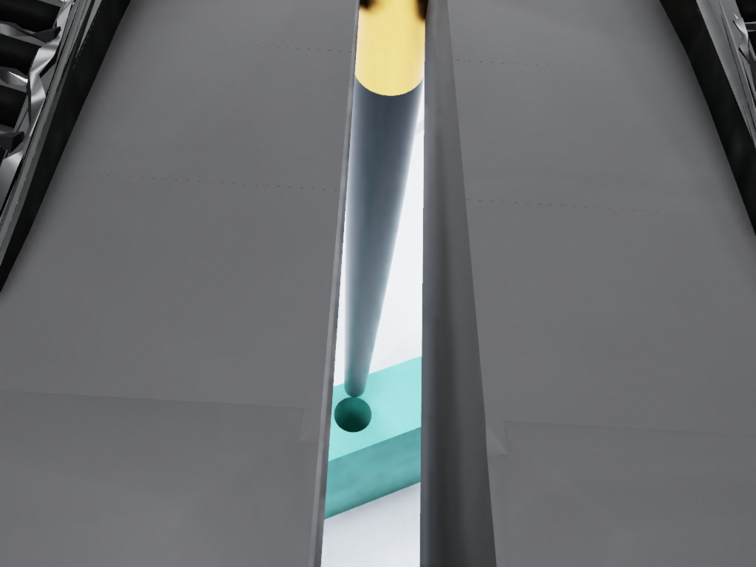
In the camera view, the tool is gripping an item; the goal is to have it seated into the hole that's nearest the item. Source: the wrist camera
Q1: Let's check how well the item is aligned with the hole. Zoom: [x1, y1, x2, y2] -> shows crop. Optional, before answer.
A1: [290, 300, 460, 470]
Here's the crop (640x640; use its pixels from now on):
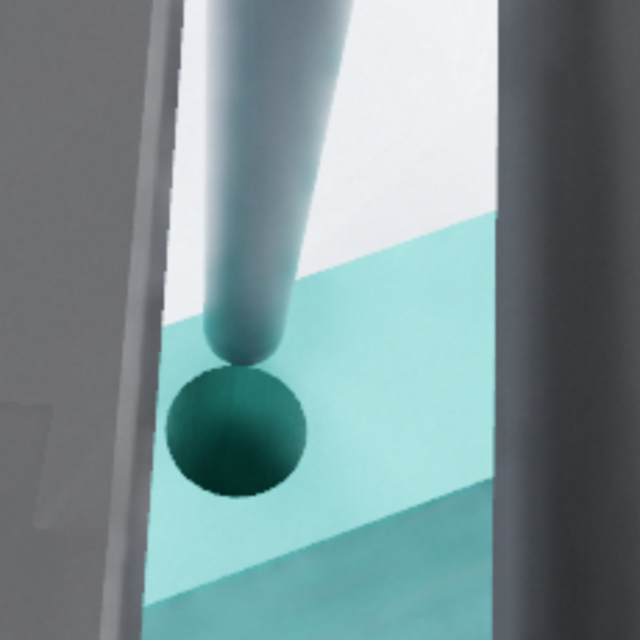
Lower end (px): (242, 338)
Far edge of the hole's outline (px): (243, 365)
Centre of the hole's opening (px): (236, 430)
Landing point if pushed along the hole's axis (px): (240, 359)
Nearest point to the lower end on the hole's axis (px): (238, 410)
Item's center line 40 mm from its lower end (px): (271, 75)
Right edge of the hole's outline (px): (307, 438)

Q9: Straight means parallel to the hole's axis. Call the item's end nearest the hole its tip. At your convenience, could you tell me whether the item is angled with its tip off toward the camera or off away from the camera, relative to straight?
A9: Away

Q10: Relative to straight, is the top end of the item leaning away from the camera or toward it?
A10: It leans 6 degrees toward the camera.

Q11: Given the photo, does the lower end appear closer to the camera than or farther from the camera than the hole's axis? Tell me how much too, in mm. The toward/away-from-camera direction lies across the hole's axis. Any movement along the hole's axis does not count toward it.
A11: Farther, 4 mm

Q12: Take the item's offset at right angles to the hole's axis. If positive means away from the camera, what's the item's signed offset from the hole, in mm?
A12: +4 mm
